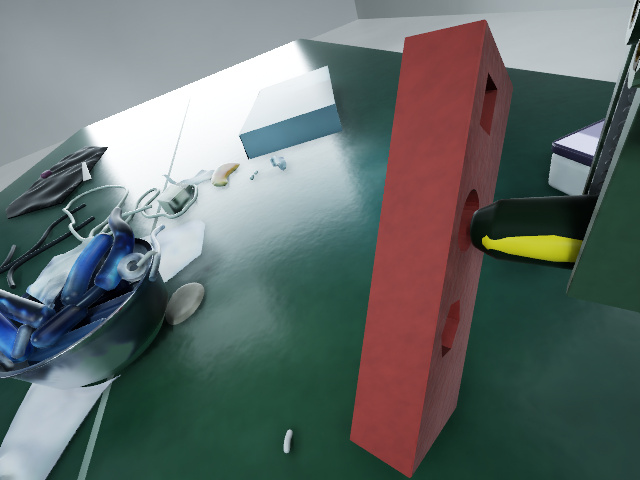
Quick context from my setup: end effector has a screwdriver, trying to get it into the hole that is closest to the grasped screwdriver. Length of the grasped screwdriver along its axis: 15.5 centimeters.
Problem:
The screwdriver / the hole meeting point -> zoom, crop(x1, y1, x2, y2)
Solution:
crop(440, 140, 600, 300)
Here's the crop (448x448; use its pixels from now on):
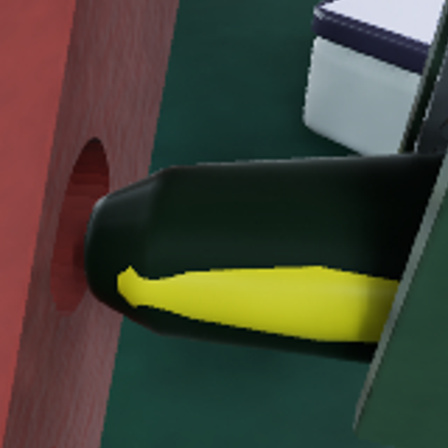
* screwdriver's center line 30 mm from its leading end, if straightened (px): [351, 283]
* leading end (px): [89, 247]

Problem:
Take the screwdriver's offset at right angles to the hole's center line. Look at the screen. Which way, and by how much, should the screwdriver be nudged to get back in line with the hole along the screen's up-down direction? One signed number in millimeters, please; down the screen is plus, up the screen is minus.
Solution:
-3 mm

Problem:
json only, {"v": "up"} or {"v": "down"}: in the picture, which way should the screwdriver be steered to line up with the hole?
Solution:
{"v": "up"}
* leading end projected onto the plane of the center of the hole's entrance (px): [81, 246]

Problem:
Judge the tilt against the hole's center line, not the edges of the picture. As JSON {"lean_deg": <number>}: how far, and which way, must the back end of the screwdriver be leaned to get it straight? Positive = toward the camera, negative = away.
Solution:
{"lean_deg": -4}

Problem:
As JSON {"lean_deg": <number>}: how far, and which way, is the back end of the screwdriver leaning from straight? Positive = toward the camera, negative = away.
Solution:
{"lean_deg": 4}
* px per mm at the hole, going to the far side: 1.7
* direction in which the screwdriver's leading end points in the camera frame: [-0.75, -0.07, 0.66]

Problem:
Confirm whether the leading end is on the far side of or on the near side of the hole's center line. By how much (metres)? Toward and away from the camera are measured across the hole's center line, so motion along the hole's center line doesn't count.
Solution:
far side, 0.001 m
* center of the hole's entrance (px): [81, 228]
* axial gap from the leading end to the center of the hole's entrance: 0.001 m

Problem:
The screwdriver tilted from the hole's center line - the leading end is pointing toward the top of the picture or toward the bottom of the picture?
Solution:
down

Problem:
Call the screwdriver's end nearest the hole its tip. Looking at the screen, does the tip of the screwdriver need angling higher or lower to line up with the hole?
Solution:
Higher
